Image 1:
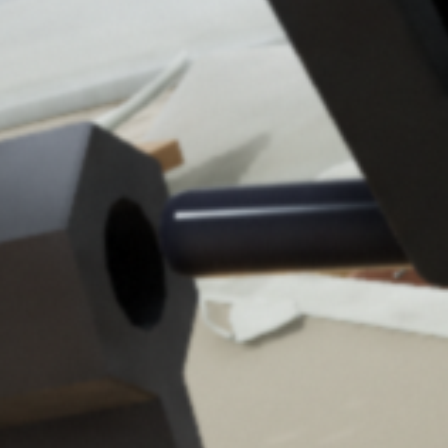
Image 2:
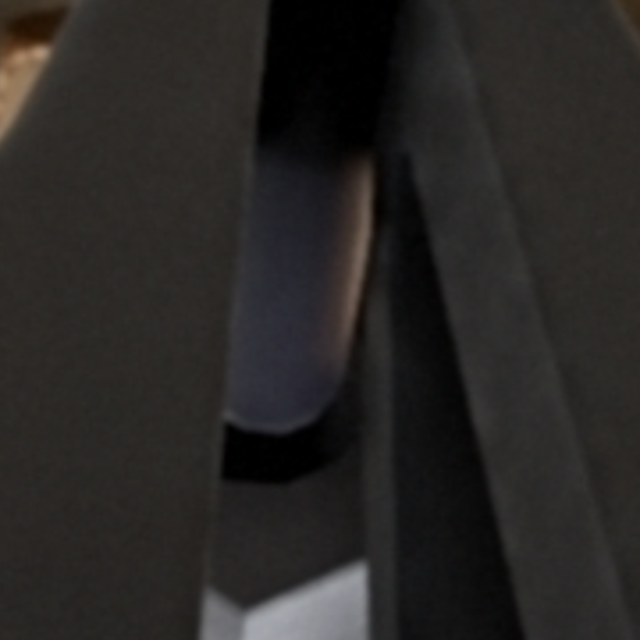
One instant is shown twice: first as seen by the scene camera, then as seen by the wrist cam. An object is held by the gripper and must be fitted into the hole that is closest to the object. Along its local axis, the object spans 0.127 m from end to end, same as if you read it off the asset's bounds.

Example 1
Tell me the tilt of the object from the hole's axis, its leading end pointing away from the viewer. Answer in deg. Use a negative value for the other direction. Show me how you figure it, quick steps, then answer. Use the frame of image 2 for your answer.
Leading end at (265, 382)
20 mm back along its center line: (301, 128)
If it were straight, that would be at (291, 180)
The difference has a component of 54.7 px away from the viewer
At about 19.7 px/mm, that's 54.7 / 19.7 = 2.8 mm
Its back end leans asin(2.8 / 20) = 8° that way, so its leading end points toward the viewer
=> -8
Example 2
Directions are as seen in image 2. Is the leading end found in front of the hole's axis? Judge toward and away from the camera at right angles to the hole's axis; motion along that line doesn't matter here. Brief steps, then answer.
Image 2: leading end at (265, 382), hole at (260, 381)
Image 1: leading end at (168, 235), hole at (135, 264)
Let g be the gap along the axis, d the offset away from image 2's camera, and s the offset to the right in image 2
s ≈ 0.2 mm
In image 2 it looks 0.0 mm out along the axis: 0.44 g + 0.9 d = 0.0
In image 1 it looks 3.1 mm out along the axis: 0.91 g + 0.06 d - 0.41 s = 3.1
Solving: g = 3.6 mm, d = -1.8 mm
=> yes
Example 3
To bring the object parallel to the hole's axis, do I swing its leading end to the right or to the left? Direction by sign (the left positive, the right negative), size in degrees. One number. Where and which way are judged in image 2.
0
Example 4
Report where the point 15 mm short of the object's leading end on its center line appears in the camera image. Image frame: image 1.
(340, 225)
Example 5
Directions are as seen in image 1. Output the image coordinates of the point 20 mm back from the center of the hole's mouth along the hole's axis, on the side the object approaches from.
(357, 218)
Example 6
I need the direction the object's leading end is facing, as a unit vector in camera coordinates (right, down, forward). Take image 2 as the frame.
[-0.05, 0.60, 0.80]
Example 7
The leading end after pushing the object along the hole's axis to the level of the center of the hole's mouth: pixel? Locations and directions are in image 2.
(260, 415)
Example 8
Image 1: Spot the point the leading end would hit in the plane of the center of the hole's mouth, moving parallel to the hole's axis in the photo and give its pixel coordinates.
(128, 243)
